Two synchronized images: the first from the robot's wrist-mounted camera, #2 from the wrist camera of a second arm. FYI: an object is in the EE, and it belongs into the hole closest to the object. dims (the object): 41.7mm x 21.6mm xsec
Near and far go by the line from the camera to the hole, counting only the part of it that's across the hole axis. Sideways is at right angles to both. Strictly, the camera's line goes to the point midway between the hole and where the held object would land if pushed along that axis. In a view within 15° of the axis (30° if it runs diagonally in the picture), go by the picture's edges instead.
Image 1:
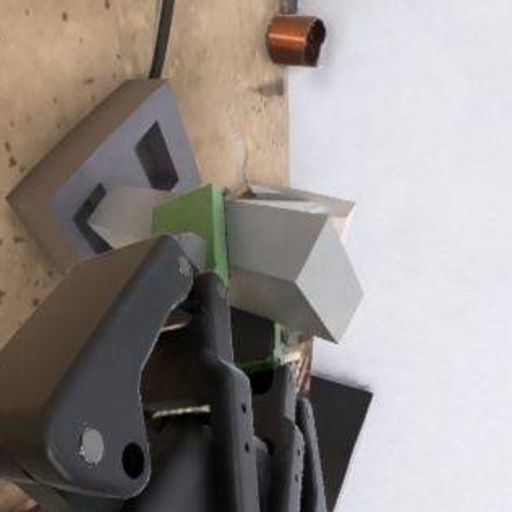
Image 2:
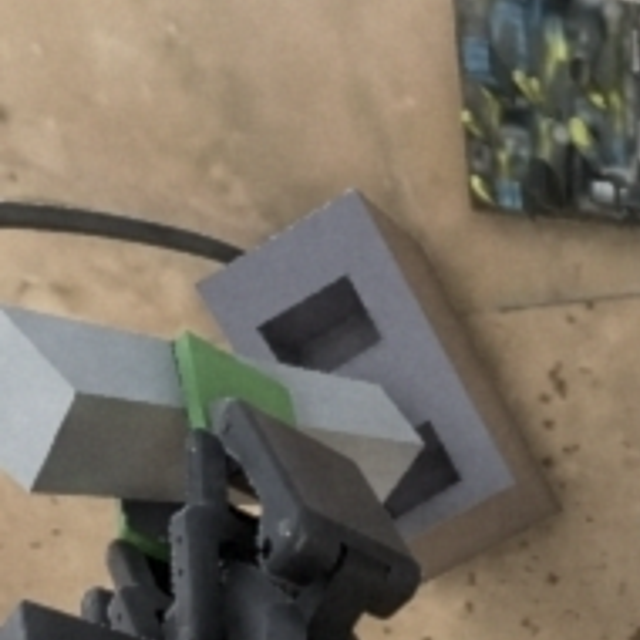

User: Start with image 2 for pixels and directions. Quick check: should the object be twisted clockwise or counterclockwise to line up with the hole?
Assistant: clockwise

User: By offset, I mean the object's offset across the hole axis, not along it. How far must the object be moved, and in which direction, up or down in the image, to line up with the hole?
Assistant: 3.1 mm down

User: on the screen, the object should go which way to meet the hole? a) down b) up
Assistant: a

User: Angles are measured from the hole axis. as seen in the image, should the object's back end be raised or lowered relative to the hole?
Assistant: it should be raised.

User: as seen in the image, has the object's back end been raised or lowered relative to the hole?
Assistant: it's been lowered.

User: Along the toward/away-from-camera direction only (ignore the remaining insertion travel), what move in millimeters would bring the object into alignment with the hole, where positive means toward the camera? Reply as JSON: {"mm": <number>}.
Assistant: {"mm": 2.0}

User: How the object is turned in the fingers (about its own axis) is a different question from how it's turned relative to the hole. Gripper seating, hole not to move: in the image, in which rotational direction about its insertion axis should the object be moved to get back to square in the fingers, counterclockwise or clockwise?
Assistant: Clockwise
